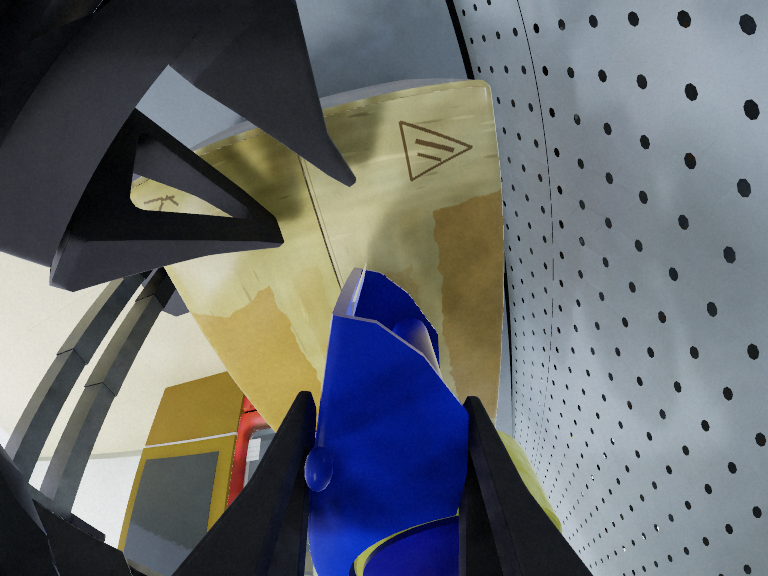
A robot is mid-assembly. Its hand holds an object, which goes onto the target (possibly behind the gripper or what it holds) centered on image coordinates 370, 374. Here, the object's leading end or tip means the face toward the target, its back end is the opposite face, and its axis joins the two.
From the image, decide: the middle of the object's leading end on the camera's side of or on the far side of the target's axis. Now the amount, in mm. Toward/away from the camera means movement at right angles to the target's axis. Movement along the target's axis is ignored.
far side, 2 mm
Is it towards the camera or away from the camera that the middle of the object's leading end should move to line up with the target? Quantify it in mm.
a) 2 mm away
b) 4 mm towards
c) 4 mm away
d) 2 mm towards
d
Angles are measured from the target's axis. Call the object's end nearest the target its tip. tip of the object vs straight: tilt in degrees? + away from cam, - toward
+21°
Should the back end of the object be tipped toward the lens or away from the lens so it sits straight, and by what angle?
Away from the lens, 21°
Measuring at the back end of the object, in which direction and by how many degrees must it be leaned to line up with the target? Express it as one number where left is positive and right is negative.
-6°
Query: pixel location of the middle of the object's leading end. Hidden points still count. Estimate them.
[378, 435]
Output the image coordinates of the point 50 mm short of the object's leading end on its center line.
[376, 518]
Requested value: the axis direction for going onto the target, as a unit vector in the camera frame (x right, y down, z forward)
[-0.12, -0.56, 0.82]
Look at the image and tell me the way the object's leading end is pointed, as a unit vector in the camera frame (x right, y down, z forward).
[0.00, -0.24, 0.97]
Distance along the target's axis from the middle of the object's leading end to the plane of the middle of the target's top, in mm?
37 mm
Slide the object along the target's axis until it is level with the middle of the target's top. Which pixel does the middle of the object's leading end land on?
[370, 377]
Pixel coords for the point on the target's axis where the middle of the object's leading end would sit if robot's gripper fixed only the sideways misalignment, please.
[378, 433]
